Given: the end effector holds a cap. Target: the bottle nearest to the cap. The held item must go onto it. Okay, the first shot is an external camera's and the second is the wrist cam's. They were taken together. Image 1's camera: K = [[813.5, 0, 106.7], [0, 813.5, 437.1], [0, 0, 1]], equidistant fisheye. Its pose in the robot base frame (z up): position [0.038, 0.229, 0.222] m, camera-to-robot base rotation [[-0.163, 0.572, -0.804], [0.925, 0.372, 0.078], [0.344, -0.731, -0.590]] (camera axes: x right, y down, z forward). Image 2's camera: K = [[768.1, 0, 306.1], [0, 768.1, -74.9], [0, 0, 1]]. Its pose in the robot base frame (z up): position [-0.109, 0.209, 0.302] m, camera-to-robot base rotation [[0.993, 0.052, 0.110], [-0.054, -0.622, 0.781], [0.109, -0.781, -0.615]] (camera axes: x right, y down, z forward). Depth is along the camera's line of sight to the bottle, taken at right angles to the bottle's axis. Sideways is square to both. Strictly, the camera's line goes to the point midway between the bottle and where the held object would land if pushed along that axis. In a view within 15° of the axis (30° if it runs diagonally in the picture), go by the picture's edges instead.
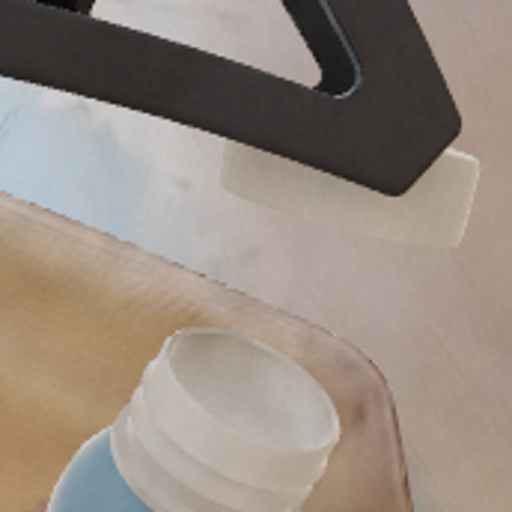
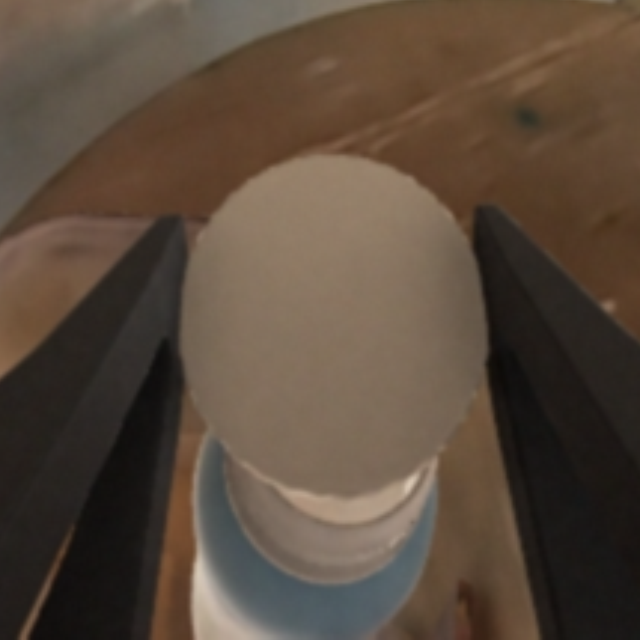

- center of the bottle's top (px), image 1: [255, 384]
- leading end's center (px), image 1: [339, 208]
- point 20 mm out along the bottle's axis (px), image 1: [308, 290]
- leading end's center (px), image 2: [333, 325]
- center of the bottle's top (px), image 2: [341, 410]
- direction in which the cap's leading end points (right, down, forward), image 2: [0.05, 0.62, 0.78]
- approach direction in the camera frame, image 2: [-0.11, 0.78, 0.61]
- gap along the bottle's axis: 33 mm
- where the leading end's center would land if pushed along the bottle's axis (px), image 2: [308, 414]
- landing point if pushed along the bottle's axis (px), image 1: [252, 366]
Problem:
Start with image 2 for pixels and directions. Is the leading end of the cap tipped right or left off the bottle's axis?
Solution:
right
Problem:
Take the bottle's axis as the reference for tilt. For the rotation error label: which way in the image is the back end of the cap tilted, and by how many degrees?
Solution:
Left, 4°
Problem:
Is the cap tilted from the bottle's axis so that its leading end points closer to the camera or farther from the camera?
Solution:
farther
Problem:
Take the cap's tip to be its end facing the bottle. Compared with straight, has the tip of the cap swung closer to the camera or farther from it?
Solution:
farther
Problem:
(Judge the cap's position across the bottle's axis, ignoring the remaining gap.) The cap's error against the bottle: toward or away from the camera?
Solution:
Toward
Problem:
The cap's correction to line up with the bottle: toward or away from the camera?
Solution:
Away
